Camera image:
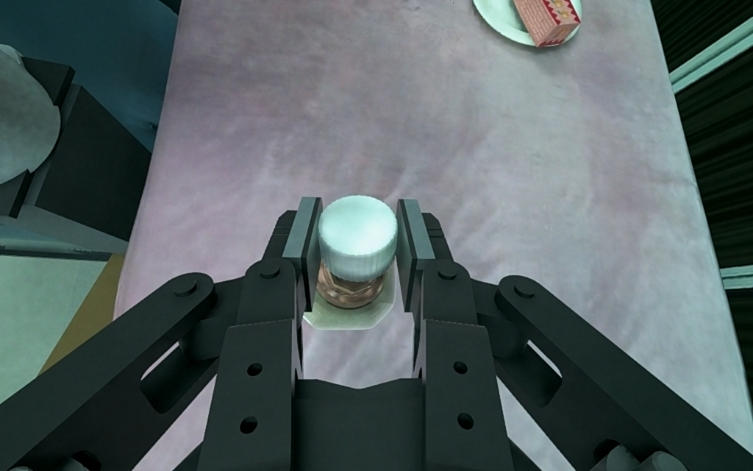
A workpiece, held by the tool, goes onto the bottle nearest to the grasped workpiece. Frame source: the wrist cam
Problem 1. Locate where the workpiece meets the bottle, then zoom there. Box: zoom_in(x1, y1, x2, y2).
zoom_in(290, 180, 410, 300)
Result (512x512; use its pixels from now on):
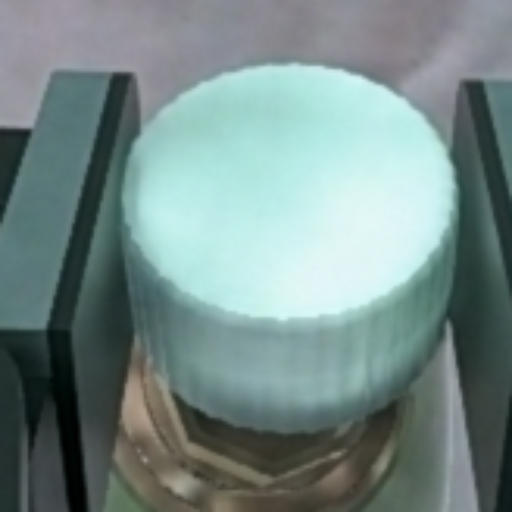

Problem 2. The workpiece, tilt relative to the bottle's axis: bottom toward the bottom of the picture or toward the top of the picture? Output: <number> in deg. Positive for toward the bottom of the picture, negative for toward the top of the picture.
24

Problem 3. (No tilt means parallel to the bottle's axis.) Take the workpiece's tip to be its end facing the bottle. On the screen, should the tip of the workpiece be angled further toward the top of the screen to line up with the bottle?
Yes

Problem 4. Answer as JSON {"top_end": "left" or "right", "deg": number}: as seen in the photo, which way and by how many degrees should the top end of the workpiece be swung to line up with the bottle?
{"top_end": "right", "deg": 7}

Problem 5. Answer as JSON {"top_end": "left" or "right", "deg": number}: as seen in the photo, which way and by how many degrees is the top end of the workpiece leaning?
{"top_end": "left", "deg": 7}

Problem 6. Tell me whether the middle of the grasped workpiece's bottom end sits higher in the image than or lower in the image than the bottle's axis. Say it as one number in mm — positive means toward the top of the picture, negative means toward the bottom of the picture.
3.4

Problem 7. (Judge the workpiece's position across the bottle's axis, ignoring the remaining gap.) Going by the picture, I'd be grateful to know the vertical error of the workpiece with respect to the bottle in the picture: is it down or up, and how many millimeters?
Up, 3.4 mm
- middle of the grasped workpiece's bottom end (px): [291, 296]
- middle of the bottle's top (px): [275, 357]
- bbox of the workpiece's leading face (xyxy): [132, 175, 448, 435]
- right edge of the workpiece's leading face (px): [449, 290]
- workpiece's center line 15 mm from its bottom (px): [289, 189]
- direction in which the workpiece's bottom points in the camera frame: [-0.03, 0.62, 0.79]
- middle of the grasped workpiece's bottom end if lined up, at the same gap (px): [291, 333]
